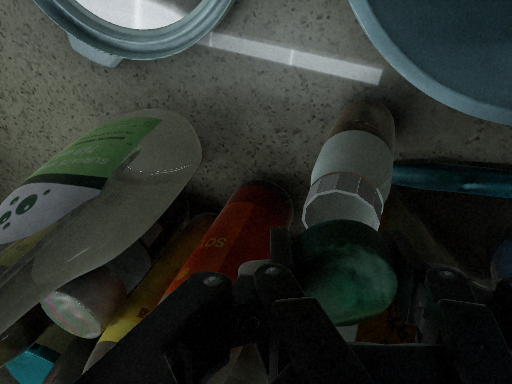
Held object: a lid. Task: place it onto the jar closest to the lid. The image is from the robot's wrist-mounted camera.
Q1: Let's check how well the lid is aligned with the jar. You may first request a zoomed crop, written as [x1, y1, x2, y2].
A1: [270, 130, 450, 310]
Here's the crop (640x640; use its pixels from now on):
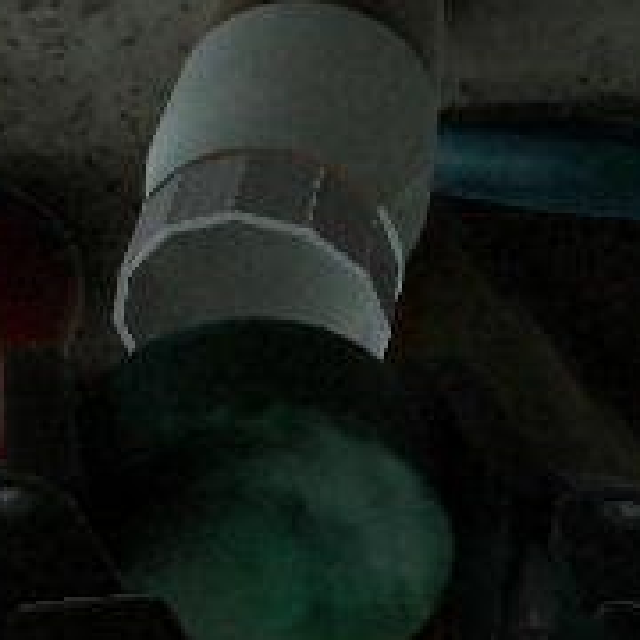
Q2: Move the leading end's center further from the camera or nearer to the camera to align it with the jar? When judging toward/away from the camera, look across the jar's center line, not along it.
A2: Further
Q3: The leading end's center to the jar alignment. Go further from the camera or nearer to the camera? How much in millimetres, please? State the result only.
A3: 3 mm further
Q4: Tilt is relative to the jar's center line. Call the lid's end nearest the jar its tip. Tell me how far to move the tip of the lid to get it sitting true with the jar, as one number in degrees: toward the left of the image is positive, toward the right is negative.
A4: -17°
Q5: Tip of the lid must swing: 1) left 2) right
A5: 2
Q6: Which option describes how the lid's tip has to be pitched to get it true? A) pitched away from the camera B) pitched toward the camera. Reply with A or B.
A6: B
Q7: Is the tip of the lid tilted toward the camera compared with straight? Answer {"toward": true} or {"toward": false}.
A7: {"toward": false}
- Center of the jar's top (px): (246, 326)
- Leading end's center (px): (236, 462)
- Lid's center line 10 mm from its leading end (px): (249, 524)
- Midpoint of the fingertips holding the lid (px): (222, 417)
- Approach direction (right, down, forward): [0.32, -0.56, 0.76]
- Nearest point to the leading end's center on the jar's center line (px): (209, 472)
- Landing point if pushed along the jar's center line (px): (270, 315)
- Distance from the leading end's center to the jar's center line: 4 mm
